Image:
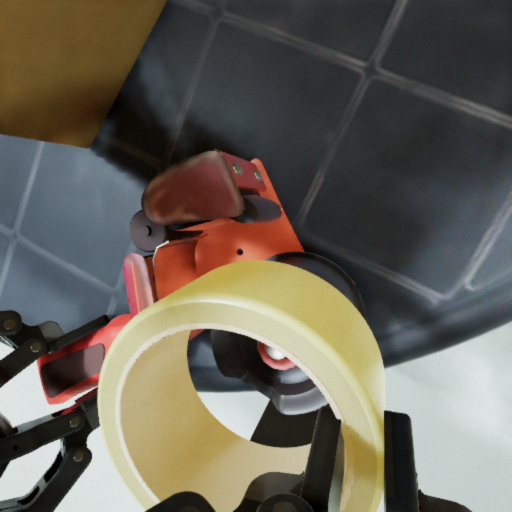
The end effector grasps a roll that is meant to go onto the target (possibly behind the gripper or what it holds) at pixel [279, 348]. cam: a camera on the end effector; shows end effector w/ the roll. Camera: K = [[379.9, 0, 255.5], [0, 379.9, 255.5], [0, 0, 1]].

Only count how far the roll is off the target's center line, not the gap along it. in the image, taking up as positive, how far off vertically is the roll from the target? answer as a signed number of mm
-3 mm
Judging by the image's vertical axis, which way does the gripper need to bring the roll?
Up
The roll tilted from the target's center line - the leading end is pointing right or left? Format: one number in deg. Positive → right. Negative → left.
2
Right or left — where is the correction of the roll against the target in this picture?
Right
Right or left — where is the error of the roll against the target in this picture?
Left
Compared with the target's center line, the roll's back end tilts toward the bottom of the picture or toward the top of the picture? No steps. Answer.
down
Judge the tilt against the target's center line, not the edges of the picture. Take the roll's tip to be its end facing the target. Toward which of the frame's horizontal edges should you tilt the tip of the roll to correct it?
Toward the bottom edge
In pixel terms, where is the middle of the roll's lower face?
[266, 369]
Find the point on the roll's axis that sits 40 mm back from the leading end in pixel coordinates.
[232, 425]
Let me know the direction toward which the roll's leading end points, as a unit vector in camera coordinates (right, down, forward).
[0.30, -0.20, 0.93]
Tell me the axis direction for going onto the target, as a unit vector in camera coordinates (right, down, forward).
[0.28, -0.12, 0.95]
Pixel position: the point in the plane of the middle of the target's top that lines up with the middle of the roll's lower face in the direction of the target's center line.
[275, 353]
